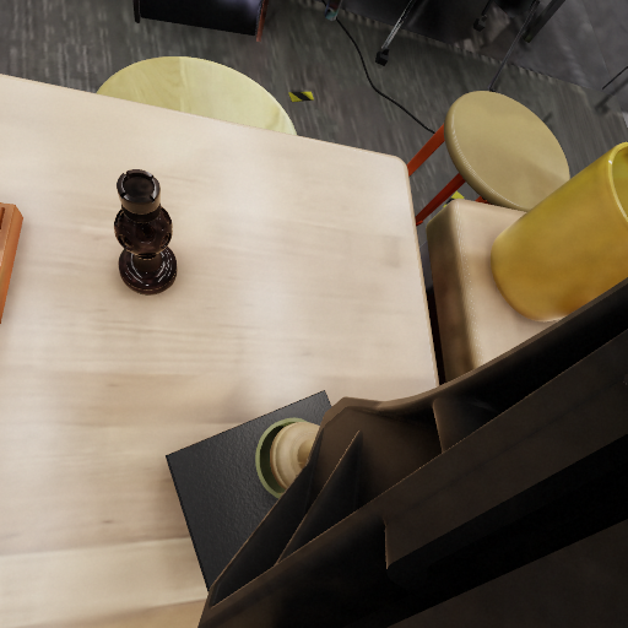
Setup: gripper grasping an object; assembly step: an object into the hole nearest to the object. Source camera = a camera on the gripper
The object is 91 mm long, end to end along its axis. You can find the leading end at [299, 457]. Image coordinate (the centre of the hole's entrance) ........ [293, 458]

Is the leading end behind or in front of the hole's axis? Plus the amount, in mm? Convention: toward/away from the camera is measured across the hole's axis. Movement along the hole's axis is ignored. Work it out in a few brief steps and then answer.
Leading end at [299, 457], hole at [293, 458]
Gap along the axis ≈ 4.4 mm
Pushed straight in, it lands at [297, 457]
Its miss has a component of 3.3 px away from the viewer
Scale that way ≈ 2.11 px/mm
Offset = 3.3 / 2.11 = 1.6 mm
So: Behind, 1.6 mm
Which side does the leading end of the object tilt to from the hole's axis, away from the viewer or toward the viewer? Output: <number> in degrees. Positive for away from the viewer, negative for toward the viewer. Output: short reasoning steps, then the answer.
If it were straight, the object would be seen about 16° from end-on
It's seen about 26° from end-on
Its tail end leans 26 - 16 = 10° away from the viewer, so its leading end points toward the viewer
So: -10
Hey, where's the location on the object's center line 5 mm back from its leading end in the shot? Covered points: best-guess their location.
[304, 457]
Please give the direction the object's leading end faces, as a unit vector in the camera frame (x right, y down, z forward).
[-0.46, 0.32, 0.83]
